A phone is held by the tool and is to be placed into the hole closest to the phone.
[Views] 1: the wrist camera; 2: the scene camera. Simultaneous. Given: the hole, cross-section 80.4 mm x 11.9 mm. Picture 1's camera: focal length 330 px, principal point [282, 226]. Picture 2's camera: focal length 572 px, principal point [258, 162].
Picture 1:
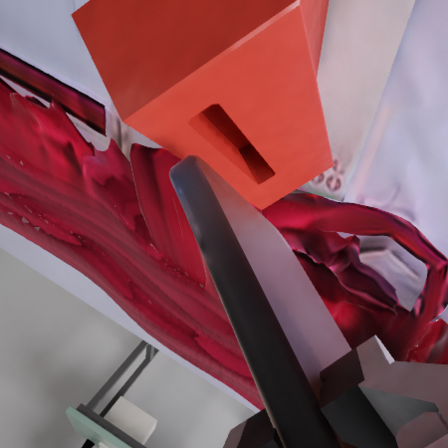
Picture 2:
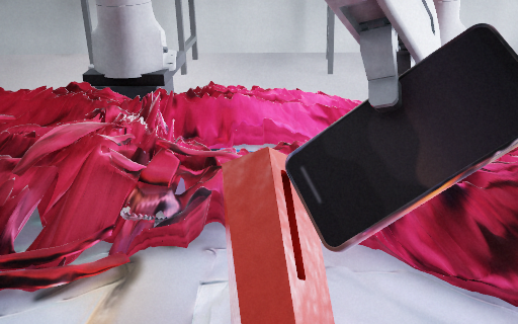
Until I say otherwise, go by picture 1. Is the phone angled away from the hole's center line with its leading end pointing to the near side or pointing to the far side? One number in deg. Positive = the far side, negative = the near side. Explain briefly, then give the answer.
If it were straight, the phone would be seen about 70° from end-on
It's seen about 52° from end-on
Its back end leans 70 - 52 = 18° to the near side, so its leading end points to the far side
=> 18
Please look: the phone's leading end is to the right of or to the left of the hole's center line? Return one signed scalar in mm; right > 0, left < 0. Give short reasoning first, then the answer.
Leading end at [234, 203], hole at [243, 155]
Gap along the axis ≈ 18.3 mm
Pushed straight in, it lands at [214, 167]
Its miss has a component of 30.8 px left
Scale that way ≈ 2.34 px/mm
Offset = 30.8 / 2.34 = 13.2 mm
=> -13.2
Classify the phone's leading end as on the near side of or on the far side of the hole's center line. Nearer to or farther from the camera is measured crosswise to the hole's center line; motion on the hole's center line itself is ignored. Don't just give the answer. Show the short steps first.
Picture 1: leading end at [234, 203], hole at [243, 155]
Picture 2: leading end at [305, 208], hole at [292, 223]
Let g be the gap along the axis, d the offset away from picture 1's camera, and s the offset to the right in picture 1
s ≈ -13.2 mm
In picture 1 it looks 15.1 mm out along the axis: 0.9 g + 0.45 d + 0.02 s = 15.1
In picture 2 it looks -7.6 mm across the axis (down is positive): 0.9 d + 0.43 s = -7.6
Solving: g = 18.1 mm, d = -2.1 mm
=> near side
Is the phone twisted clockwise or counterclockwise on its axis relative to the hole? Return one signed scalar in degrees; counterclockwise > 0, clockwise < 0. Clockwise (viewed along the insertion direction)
1
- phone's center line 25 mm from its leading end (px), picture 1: [260, 250]
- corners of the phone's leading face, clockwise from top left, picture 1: [171, 168], [194, 150], [275, 226], [259, 238]
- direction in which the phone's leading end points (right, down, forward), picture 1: [-0.46, -0.73, 0.51]
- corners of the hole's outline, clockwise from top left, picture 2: [280, 168], [288, 172], [306, 280], [297, 279]
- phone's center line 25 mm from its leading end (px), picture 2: [335, 188]
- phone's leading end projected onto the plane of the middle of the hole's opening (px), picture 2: [282, 214]
